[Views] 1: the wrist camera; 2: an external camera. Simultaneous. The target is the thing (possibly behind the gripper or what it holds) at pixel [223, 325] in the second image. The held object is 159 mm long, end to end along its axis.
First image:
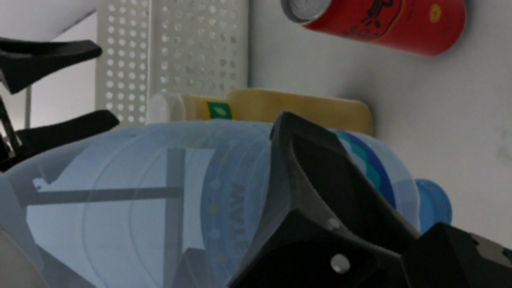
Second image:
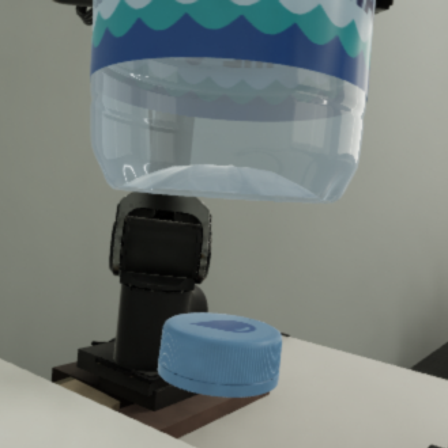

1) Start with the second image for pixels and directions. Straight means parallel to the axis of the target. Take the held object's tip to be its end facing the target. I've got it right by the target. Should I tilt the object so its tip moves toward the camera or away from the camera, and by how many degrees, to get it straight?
Tip away from the camera, 2°
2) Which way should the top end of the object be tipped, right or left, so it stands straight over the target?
It should be tipped right.
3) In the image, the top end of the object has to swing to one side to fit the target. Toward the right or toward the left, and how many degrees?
Toward the right, 3°
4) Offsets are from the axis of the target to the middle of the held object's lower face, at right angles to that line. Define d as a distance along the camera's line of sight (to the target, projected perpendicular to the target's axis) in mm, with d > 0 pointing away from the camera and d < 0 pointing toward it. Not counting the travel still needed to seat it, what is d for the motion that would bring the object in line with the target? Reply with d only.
1.8
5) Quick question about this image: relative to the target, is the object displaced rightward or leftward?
It's displaced leftward.
